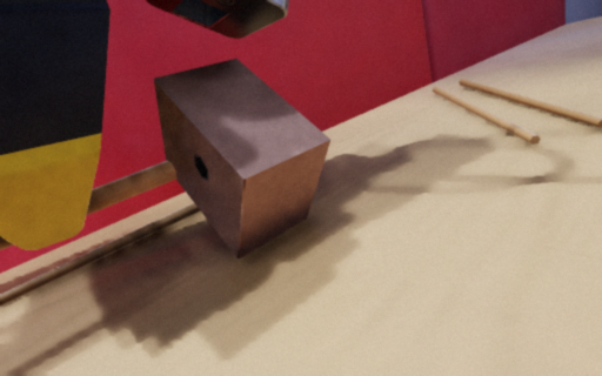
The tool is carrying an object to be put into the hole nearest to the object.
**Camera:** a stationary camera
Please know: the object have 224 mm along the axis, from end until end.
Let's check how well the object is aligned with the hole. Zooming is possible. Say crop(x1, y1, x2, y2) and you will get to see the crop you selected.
crop(90, 110, 240, 260)
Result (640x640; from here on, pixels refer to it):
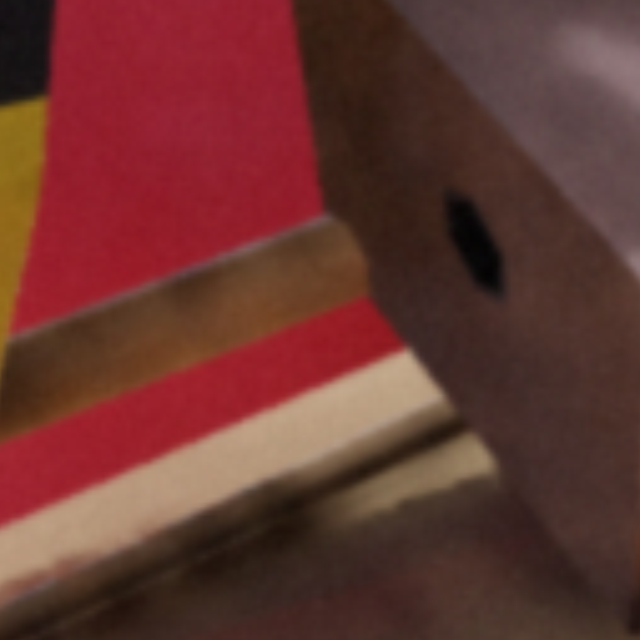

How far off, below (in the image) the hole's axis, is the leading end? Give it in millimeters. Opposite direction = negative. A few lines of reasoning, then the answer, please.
Leading end at (348, 253), hole at (475, 245)
Gap along the axis ≈ 10.1 mm
Pushed straight in, it lands at (454, 212)
Its miss has a component of 38.4 px up in the image
Scale that way ≈ 11.32 px/mm
Offset = 38.4 / 11.32 = 3.4 mm
Final answer: -3.4

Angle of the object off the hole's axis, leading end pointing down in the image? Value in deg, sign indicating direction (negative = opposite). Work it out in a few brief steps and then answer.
Leading end at (348, 253)
20 mm back along its center line: (111, 347)
If it were straight, that would be at (111, 346)
The difference has a component of 0.8 px down in the image
At about 12.86 px/mm, that's 0.8 / 12.86 = 0.1 mm
Its tail end leans asin(0.1 / 20) = 0° that way
Final answer: 0

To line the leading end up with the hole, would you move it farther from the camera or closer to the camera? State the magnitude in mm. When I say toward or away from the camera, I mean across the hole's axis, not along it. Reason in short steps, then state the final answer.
Leading end at (348, 253), hole at (475, 245)
Gap along the axis ≈ 10.1 mm
Pushed straight in, it lands at (454, 212)
Its miss has a component of 5.2 px farther from the camera
Scale that way ≈ 3.75 px/mm
Offset = 5.2 / 3.75 = 1.4 mm
Final answer: Closer, 1.4 mm
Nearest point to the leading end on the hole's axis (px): (369, 288)
